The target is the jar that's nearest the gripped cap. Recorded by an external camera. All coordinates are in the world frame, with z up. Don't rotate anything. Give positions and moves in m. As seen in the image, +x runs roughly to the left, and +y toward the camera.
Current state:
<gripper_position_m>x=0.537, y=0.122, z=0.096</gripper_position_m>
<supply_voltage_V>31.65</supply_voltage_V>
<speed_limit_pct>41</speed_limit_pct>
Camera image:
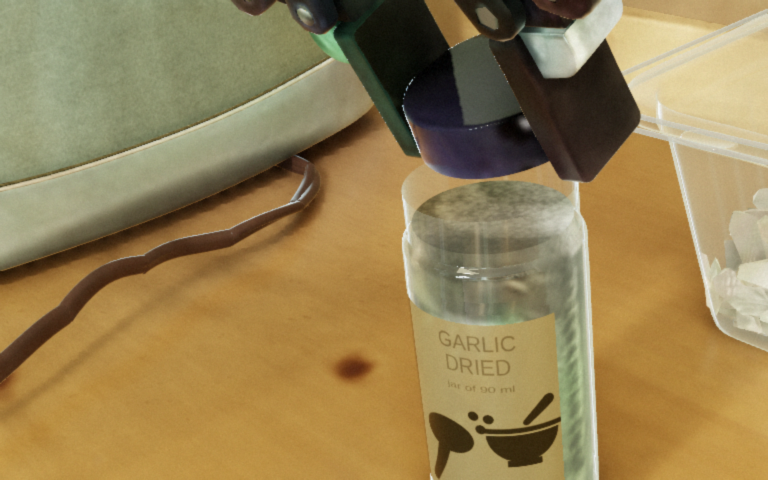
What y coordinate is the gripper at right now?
0.122 m

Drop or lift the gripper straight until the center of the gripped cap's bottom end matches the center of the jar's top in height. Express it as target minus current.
x=0.000, y=0.000, z=-0.019

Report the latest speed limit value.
41%
